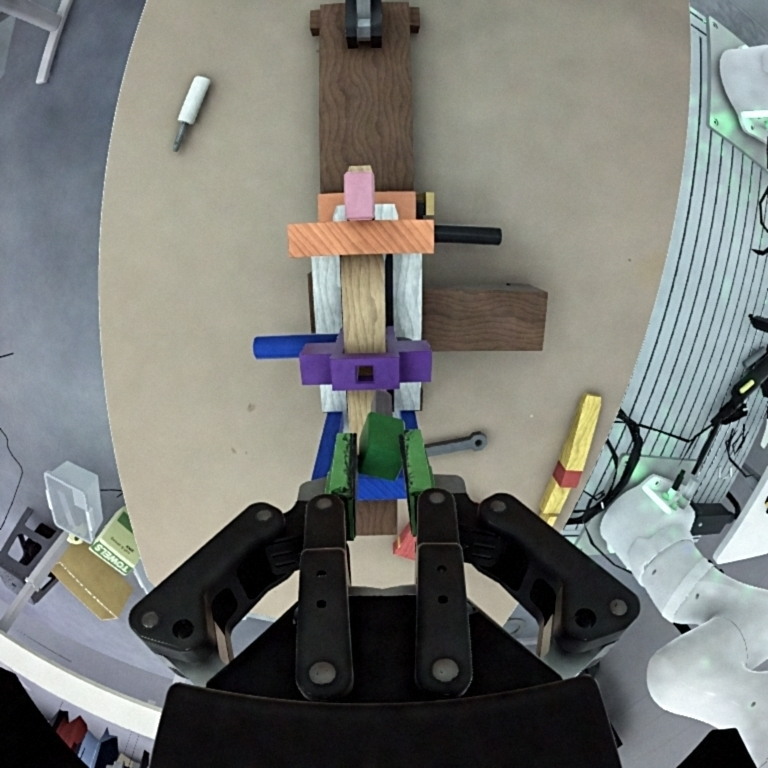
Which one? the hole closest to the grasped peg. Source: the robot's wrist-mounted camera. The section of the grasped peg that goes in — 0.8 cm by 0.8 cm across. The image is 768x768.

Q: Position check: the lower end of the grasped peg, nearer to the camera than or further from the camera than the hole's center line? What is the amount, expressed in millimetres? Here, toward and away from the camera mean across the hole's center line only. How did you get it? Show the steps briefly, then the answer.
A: Leading end at (381, 394), hole at (365, 374)
Gap along the axis ≈ 16.1 mm
Pushed straight in, it lands at (380, 382)
Its miss has a component of 7.4 px further from the camera
Scale that way ≈ 1.78 px/mm
Offset = 7.4 / 1.78 = 4.2 mm
Answer: 4.2 mm further
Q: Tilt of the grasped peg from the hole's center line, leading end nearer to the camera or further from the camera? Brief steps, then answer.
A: If it were straight, the grasped peg would be seen about 24° from end-on
It's seen about 31° from end-on
Its tail end leans 31 - 24 = 7° further from the camera, so its leading end points nearer to the camera
Answer: Nearer
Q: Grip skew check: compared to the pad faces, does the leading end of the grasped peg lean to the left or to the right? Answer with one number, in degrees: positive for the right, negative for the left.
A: 0
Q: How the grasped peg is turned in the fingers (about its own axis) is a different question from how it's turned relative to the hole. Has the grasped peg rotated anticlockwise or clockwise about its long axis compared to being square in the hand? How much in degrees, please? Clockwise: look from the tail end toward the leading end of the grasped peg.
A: 19° clockwise
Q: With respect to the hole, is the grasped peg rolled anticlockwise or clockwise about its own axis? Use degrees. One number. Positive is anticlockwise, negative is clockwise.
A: -19
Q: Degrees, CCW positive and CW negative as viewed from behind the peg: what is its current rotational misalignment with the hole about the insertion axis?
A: -19°
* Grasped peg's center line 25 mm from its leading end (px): (381, 424)
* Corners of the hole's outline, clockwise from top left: (355, 366), (373, 365), (374, 382), (356, 382)
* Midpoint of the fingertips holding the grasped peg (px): (378, 450)
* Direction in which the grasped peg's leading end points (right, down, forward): [-0.02, -0.50, 0.87]
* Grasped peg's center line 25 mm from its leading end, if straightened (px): (381, 418)
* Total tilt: 7°
